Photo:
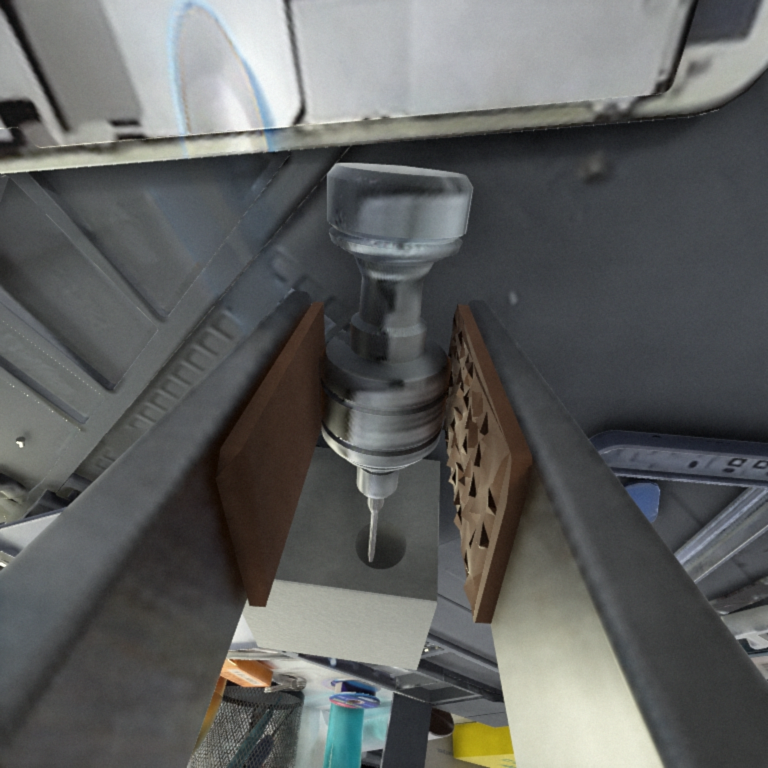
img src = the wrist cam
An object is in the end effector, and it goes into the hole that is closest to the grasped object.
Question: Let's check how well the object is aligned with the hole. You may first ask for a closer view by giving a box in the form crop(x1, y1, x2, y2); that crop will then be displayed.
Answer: crop(180, 360, 500, 680)
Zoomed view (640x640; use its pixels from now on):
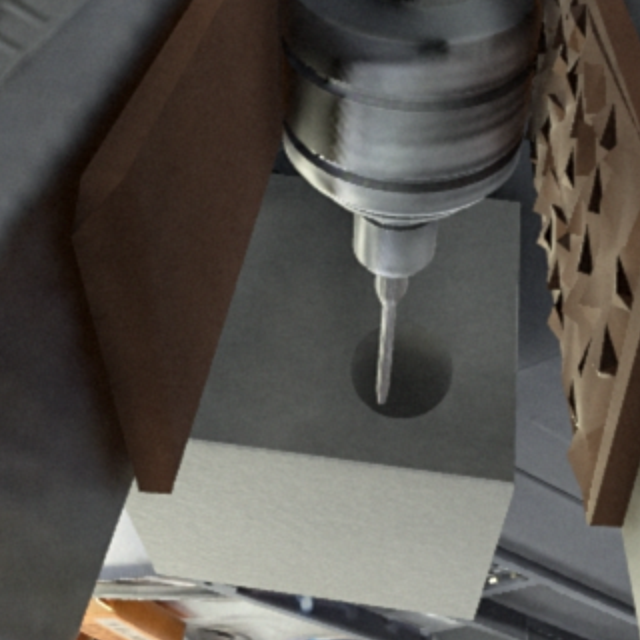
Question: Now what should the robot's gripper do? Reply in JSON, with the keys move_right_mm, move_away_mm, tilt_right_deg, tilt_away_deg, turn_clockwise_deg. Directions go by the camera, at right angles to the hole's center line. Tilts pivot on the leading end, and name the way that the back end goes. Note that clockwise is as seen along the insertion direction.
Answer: {"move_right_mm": 2.5, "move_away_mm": 6.6, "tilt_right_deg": -1, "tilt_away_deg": -12, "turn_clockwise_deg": 0}
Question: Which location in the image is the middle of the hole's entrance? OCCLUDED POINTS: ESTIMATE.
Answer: [401, 368]
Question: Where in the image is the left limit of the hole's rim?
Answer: [350, 365]
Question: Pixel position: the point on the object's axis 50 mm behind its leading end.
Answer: [407, 81]
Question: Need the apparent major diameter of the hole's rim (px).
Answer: 103 px
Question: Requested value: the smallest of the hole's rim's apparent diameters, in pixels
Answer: 96 px
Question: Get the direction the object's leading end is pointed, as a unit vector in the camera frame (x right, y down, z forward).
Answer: [-0.07, 0.86, 0.50]
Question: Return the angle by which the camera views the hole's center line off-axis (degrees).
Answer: 27°
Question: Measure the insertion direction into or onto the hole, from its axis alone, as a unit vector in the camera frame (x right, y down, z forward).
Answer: [-0.04, 0.74, 0.67]
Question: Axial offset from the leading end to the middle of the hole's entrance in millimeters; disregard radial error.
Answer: 3 mm
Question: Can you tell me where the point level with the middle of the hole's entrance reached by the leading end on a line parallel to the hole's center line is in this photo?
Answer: [381, 413]
